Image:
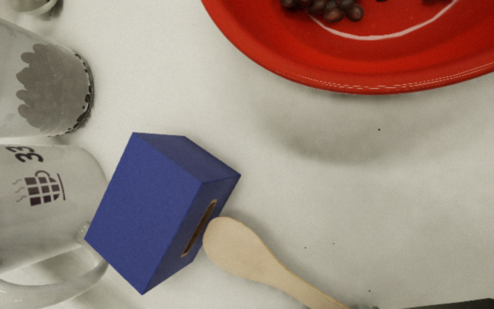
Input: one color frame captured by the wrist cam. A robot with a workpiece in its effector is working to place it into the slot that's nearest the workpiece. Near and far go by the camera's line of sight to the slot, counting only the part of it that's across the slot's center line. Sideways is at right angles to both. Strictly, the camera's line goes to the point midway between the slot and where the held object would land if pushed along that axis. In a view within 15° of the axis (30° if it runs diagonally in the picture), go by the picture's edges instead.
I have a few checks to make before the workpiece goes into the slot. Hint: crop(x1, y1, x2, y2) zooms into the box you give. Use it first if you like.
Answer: crop(40, 49, 300, 309)
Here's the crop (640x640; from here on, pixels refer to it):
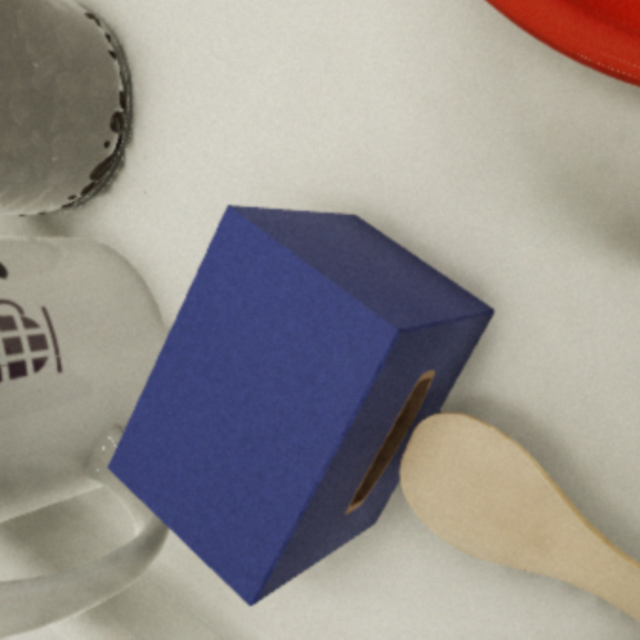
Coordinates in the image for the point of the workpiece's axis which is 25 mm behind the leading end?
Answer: (497, 500)
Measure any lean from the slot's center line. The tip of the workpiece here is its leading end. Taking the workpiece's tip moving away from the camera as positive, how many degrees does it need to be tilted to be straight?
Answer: -3°
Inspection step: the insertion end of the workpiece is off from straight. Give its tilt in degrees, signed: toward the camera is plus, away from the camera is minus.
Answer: -3°
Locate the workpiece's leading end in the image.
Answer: (408, 442)
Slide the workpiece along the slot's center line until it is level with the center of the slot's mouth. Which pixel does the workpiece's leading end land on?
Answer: (402, 438)
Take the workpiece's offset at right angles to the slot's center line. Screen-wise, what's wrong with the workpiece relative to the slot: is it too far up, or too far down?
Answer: It's too far up on the screen.
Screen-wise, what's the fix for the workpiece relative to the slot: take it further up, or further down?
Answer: Take it further down on the screen.
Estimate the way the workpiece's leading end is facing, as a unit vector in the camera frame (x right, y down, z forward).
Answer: [-0.84, -0.43, 0.33]
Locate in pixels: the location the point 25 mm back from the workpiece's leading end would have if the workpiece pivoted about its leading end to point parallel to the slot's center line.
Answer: (492, 509)
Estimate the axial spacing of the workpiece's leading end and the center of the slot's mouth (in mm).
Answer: 2
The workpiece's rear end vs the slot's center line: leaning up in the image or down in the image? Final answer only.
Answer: up
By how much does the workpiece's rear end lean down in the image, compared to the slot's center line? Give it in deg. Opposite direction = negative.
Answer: -5
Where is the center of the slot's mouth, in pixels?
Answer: (393, 440)
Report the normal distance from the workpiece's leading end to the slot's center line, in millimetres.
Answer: 5
